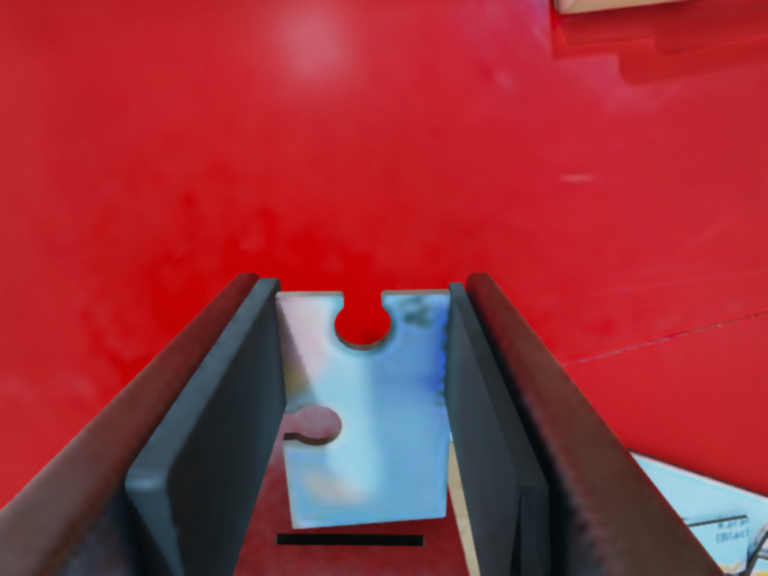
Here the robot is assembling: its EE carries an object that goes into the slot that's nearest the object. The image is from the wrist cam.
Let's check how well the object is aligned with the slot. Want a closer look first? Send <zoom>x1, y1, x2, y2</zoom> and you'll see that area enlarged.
<zoom>160, 146, 590, 576</zoom>
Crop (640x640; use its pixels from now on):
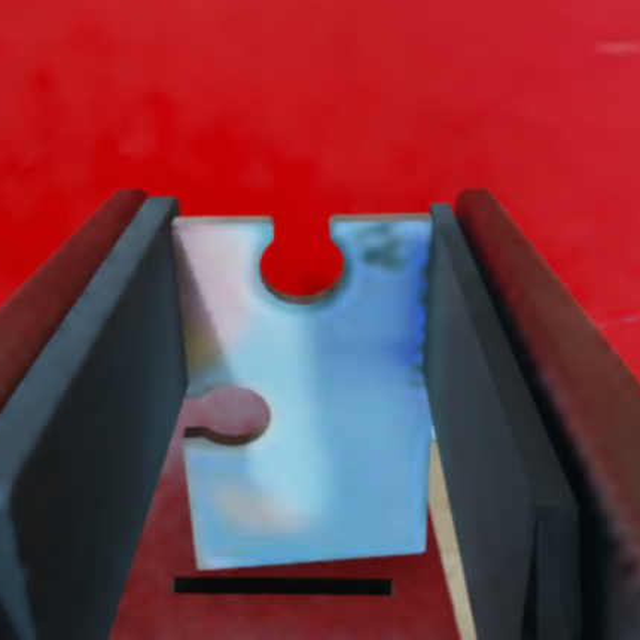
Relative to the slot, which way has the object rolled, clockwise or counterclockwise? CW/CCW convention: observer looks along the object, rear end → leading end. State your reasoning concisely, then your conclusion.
Across its leading end, its midline runs from (197, 564) to (419, 555)
Matched to the slot, that would run from (198, 559) to (420, 560)
So it's rolled about 3° counterclockwise
Answer: counterclockwise
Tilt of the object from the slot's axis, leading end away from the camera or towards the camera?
away
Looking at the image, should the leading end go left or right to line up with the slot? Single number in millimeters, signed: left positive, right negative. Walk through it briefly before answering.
Leading end at (309, 559), slot at (282, 585)
Gap along the axis ≈ 8.6 mm
Pushed straight in, it lands at (308, 617)
Its miss has a component of 26.7 px right
Scale that way ≈ 7.26 px/mm
Offset = 26.7 / 7.26 = 3.7 mm
Answer: 3.7
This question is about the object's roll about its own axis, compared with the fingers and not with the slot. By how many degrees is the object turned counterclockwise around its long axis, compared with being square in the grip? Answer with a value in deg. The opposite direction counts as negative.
3
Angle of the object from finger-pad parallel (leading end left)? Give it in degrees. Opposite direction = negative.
1
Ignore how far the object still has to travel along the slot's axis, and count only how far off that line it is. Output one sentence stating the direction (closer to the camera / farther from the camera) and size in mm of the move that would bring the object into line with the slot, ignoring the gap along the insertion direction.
Move it 6.2 mm farther from the camera.
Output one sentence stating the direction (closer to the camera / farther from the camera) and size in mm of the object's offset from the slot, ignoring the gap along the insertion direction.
The object is 6.2 mm closer to the camera.
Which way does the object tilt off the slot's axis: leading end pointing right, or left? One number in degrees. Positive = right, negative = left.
1
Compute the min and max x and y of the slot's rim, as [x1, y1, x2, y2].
[168, 576, 394, 595]
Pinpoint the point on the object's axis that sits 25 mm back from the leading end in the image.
(309, 411)
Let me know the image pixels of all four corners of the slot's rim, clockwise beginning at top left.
(174, 576), (392, 578), (394, 595), (168, 593)
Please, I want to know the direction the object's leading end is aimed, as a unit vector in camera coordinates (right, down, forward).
[-0.01, 0.90, 0.43]
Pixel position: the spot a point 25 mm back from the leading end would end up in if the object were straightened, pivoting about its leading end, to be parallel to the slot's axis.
(311, 380)
